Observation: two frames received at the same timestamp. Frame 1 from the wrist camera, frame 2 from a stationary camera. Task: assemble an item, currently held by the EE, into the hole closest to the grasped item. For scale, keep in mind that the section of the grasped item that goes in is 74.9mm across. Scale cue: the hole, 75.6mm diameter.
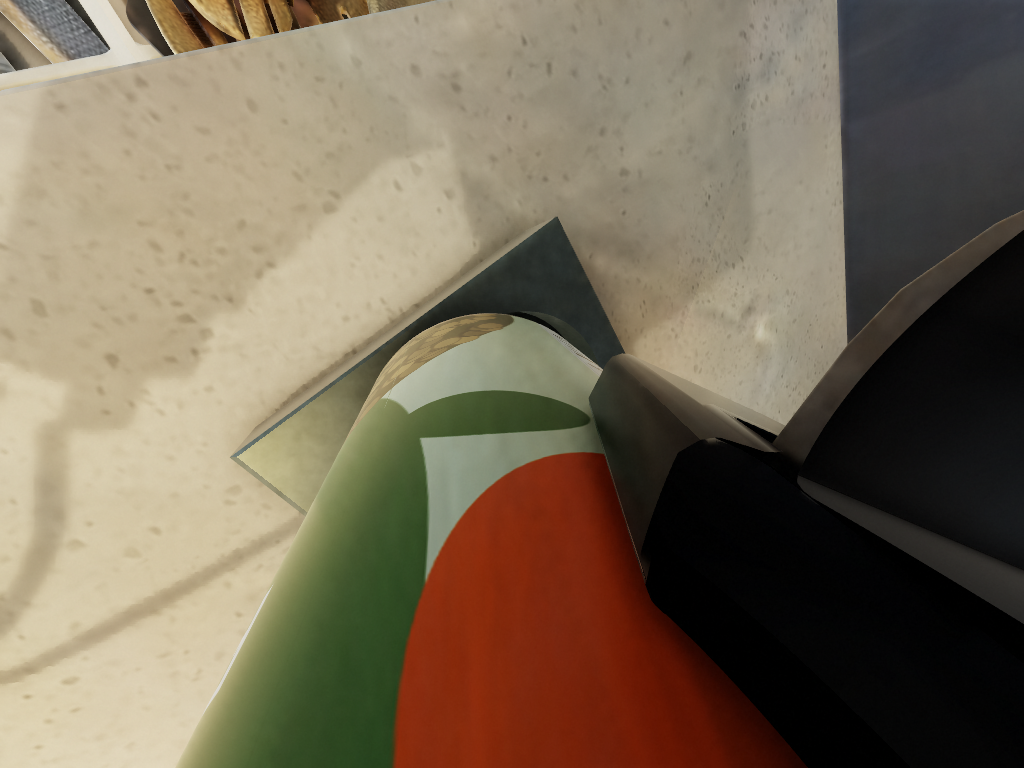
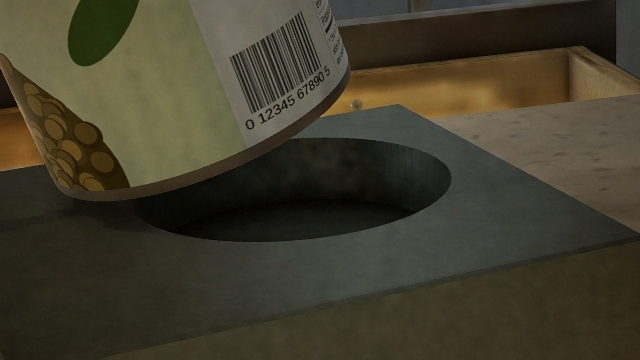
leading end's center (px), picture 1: (488, 426)
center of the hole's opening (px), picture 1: (524, 409)
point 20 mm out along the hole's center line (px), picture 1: (550, 425)
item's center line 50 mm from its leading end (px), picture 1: (516, 548)
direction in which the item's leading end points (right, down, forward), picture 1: [-0.17, -0.37, 0.91]
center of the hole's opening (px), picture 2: (290, 184)
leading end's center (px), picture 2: (202, 120)
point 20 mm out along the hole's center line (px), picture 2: (284, 102)
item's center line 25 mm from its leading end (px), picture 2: (162, 25)
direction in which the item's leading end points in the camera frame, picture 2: [0.33, 0.86, 0.39]
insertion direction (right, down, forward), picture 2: [0.07, 0.95, 0.31]
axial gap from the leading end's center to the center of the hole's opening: 15 mm
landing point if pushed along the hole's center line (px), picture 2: (208, 181)
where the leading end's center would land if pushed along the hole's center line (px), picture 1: (474, 413)

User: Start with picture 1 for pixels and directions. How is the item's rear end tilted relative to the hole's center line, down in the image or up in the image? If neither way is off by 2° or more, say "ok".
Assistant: down

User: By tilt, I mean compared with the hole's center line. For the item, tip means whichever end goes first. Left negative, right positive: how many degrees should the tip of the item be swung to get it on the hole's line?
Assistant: -13°

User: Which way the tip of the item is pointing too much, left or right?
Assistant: It points too much to the right.

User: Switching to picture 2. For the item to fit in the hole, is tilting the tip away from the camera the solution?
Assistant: No

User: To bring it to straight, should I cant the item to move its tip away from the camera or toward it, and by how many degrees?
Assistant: Tip toward the camera, 5°

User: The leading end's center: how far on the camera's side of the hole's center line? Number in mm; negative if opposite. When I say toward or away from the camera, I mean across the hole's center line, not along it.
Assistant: -7

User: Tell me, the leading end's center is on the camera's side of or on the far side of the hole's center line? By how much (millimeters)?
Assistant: far side, 7 mm
